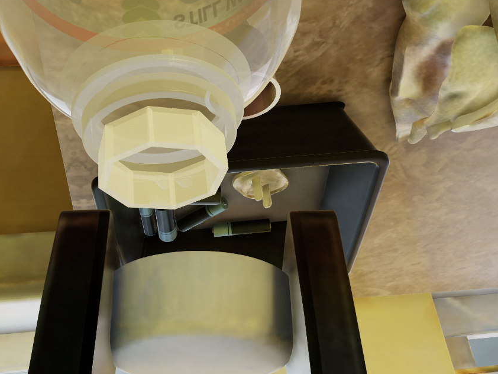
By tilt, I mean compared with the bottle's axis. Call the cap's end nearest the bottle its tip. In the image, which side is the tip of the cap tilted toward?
Right

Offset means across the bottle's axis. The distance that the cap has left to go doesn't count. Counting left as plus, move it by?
4.4 mm

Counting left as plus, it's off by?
-4.4 mm

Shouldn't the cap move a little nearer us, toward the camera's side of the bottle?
No

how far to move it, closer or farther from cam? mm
farther, 5.2 mm

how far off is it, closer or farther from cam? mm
closer, 5.2 mm
